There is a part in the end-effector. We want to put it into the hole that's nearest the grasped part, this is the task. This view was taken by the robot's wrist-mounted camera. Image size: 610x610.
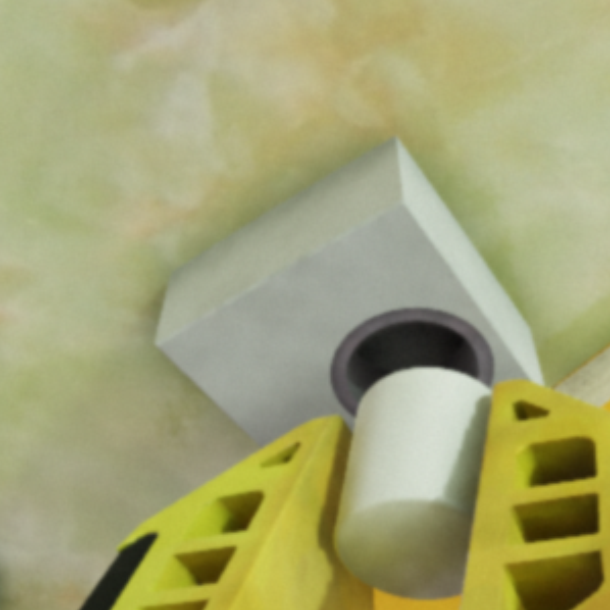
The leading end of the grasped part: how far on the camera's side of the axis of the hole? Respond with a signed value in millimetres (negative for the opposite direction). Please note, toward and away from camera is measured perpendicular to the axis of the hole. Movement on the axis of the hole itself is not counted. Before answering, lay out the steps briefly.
Leading end at (432, 424), hole at (412, 374)
Gap along the axis ≈ 29.6 mm
Pushed straight in, it lands at (419, 312)
Its miss has a component of 60.3 px nearer to the camera
Scale that way ≈ 4.16 px/mm
Offset = 60.3 / 4.16 = 14.5 mm
Answer: 14.5

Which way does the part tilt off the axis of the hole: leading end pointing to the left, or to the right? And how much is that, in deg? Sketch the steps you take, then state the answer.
Leading end at (432, 424)
20 mm back along its center line: (421, 521)
If it were straight, that would be at (442, 520)
The difference has a component of 21.2 px to the left
At about 6.96 px/mm, that's 21.2 / 6.96 = 3.0 mm
Its tail end leans asin(3.0 / 20) = 9° that way, so its leading end points to the right
Answer: 9° right

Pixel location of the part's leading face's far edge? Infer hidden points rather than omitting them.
(437, 476)

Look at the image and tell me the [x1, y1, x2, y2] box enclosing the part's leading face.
[356, 367, 507, 476]

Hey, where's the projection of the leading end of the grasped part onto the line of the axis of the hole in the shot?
(423, 487)
